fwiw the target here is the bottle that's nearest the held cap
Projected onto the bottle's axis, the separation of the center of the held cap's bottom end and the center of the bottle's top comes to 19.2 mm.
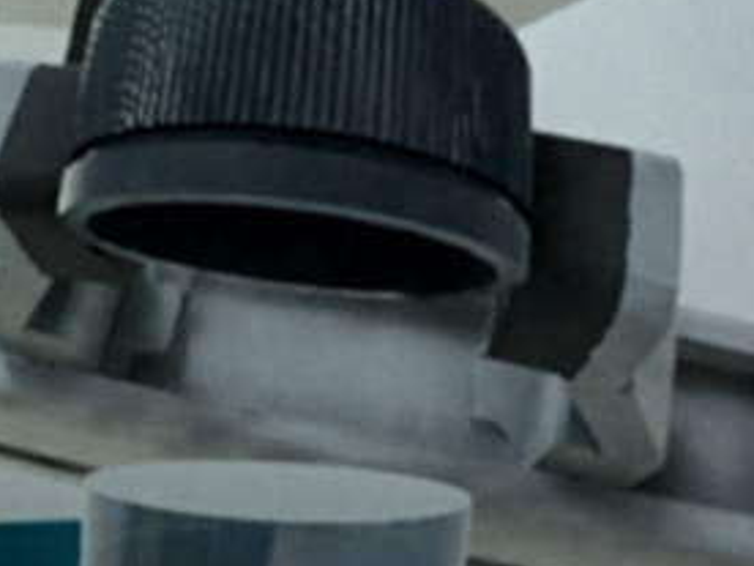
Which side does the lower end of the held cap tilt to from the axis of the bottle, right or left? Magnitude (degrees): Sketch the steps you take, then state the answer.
Lower end at (290, 256)
10 mm back along its center line: (303, 142)
If it were straight, that would be at (293, 139)
The difference has a component of 10.8 px right
At about 11.75 px/mm, that's 10.8 / 11.75 = 0.9 mm
Its top leans asin(0.9 / 10) = 5° that way, so its lower end points left
So: Left, 5°
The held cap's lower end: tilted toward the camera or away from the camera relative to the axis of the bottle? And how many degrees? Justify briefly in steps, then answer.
If it were straight, the held cap would be seen about 96° from end-on
It's seen about 100° from end-on
Its top leans 100 - 96 = 4° away from the camera, so its lower end points toward the camera
So: Toward, 4°
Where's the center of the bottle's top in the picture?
(278, 485)
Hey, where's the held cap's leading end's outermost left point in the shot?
(64, 230)
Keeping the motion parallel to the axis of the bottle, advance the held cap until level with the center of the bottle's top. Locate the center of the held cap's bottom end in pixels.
(281, 486)
